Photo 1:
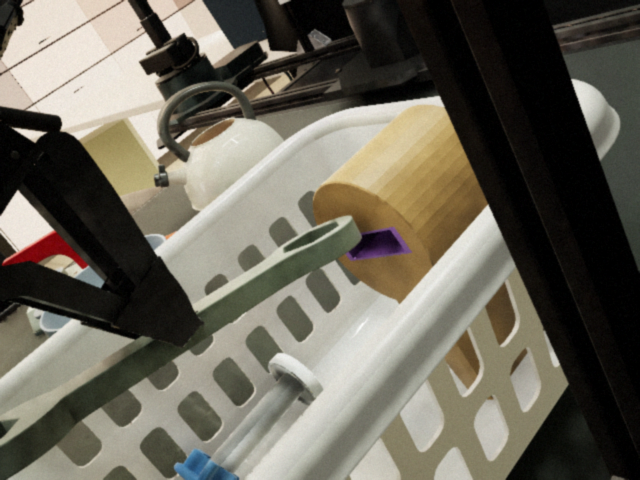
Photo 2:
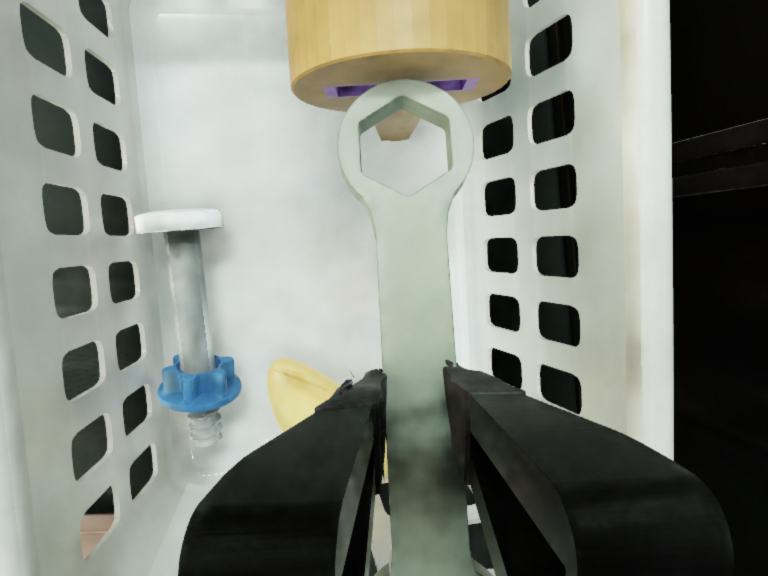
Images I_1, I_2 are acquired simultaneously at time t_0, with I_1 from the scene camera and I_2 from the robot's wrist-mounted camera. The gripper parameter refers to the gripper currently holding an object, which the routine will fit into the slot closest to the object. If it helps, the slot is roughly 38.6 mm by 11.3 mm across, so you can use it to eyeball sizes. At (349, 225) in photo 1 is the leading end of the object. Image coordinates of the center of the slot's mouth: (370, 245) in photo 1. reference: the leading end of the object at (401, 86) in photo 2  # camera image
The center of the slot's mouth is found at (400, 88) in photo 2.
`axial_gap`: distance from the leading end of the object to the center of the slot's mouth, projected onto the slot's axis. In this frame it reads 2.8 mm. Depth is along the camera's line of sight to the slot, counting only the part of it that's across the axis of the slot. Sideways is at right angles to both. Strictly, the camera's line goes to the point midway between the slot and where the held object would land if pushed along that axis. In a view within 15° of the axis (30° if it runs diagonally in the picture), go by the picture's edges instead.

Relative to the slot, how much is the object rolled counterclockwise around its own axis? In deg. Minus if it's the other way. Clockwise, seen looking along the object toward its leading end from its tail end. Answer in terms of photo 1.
-1

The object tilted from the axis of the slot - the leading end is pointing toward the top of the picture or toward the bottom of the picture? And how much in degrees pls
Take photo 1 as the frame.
down, 10°

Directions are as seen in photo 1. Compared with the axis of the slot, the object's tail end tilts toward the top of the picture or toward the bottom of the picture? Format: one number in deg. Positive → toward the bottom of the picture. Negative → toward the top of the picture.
-10
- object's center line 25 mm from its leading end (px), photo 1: (303, 254)
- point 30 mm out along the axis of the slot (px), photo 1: (324, 291)
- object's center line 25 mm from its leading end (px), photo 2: (406, 173)
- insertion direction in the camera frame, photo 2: [-0.05, -0.99, -0.09]
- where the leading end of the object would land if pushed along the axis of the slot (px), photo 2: (400, 76)
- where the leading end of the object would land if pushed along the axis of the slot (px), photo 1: (353, 221)

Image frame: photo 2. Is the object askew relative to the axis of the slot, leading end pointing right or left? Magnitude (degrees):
0°
